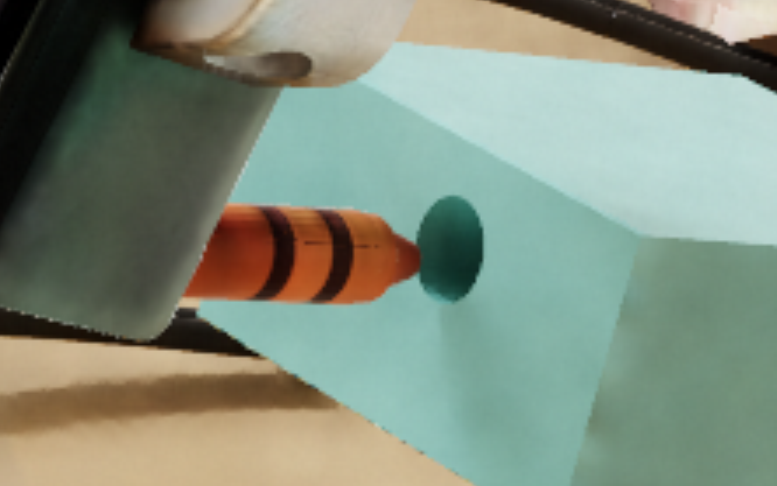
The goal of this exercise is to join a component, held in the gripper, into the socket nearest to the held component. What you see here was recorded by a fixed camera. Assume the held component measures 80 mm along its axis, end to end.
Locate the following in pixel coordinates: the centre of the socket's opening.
(449, 249)
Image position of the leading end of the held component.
(410, 260)
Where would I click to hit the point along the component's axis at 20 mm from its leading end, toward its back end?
(234, 251)
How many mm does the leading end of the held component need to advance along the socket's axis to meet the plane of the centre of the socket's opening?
2.0 mm
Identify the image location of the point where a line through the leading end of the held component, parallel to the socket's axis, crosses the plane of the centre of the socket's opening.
(428, 261)
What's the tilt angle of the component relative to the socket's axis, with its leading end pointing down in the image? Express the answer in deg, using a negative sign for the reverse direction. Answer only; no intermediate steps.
-1
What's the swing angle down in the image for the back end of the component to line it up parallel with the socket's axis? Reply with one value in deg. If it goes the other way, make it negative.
-1
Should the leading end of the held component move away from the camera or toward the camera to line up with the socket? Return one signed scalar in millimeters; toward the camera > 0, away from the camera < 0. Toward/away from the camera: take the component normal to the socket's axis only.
2.6
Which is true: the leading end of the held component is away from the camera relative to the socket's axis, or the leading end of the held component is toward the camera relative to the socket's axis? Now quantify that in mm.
away, 2.6 mm
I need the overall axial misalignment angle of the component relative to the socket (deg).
4°
